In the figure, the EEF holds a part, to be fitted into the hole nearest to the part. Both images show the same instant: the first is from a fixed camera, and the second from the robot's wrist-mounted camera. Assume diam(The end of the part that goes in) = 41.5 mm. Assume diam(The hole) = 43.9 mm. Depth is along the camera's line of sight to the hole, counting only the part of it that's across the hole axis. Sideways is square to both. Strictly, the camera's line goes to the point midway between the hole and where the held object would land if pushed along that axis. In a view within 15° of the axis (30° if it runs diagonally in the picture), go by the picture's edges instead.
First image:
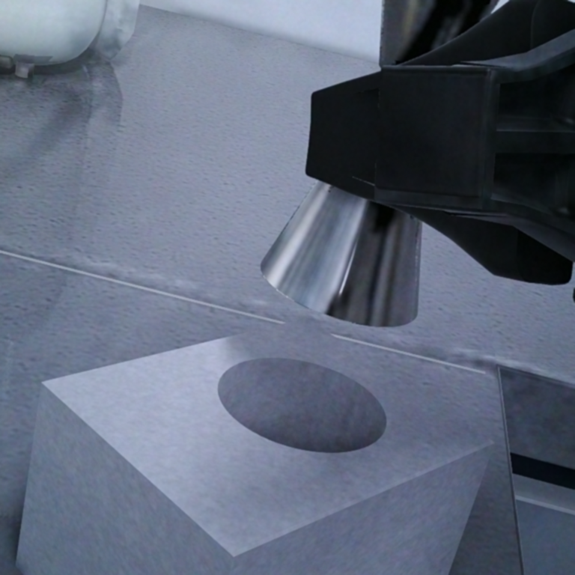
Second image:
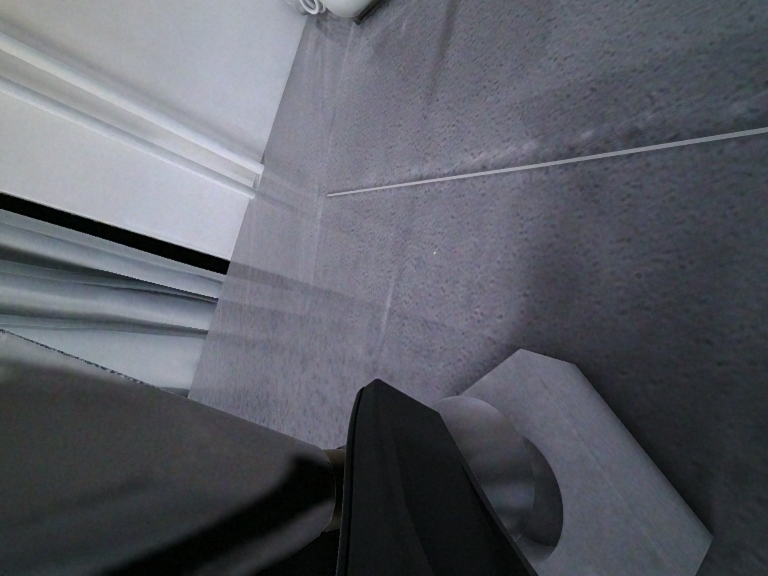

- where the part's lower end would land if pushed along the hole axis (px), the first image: (313, 383)
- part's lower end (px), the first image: (339, 288)
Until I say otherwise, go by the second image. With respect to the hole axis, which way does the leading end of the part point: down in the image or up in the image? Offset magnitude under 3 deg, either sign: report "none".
none
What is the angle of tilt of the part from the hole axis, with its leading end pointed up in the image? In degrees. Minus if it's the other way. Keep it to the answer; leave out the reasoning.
-0.2
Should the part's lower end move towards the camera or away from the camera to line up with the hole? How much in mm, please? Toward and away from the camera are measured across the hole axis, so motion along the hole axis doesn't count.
8.1 mm away
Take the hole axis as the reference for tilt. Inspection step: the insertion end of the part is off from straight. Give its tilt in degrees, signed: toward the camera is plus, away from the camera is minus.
-4.7°
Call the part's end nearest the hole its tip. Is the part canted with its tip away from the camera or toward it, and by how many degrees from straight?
Tip away from the camera, 4.7°
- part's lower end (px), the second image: (462, 469)
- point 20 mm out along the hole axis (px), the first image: (320, 333)
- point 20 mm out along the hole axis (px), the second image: (464, 499)
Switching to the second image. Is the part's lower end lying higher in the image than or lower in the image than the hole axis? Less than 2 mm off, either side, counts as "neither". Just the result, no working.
higher
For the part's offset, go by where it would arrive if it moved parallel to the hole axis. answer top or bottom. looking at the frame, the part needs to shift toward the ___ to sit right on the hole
bottom
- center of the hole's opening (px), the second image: (496, 490)
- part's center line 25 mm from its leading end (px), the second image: (410, 476)
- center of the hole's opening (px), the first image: (302, 402)
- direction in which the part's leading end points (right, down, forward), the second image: [0.66, 0.29, 0.69]
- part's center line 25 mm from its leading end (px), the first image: (369, 196)
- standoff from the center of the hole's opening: 28.3 mm
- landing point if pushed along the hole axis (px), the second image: (509, 462)
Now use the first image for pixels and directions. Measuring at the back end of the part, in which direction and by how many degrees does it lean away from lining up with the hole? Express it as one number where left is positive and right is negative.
-3.6°
